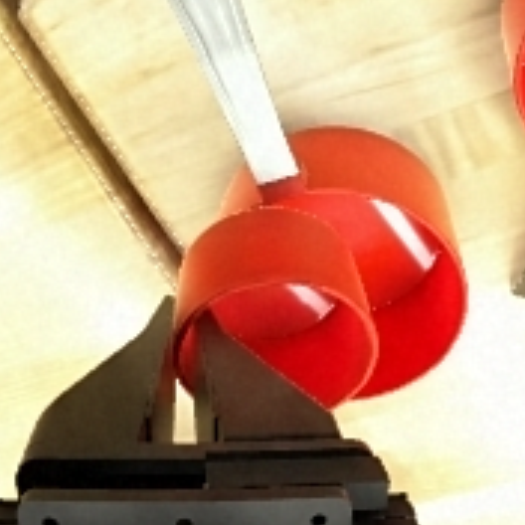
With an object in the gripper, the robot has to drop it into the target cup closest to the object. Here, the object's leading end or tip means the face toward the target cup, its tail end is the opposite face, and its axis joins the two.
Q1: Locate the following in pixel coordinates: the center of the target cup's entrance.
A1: [332, 308]
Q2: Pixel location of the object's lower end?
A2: [267, 275]
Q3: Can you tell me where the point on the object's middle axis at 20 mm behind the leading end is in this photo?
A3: [271, 321]
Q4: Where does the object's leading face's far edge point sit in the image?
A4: [263, 338]
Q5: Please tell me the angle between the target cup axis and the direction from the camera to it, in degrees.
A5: 40
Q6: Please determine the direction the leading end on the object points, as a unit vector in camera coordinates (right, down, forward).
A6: [-0.03, -0.65, 0.76]
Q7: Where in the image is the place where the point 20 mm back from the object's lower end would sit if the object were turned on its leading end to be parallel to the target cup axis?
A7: [259, 320]
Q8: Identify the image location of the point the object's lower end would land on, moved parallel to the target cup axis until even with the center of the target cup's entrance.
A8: [270, 257]
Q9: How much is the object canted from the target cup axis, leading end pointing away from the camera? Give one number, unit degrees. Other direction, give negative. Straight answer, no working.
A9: 0
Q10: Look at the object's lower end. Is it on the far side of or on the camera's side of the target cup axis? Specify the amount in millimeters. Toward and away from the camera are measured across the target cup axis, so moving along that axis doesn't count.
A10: 17.6 mm to the camera's side
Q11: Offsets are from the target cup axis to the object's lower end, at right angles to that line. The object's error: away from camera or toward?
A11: Toward the camera.
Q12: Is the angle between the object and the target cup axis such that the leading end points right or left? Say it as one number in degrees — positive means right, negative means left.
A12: -10
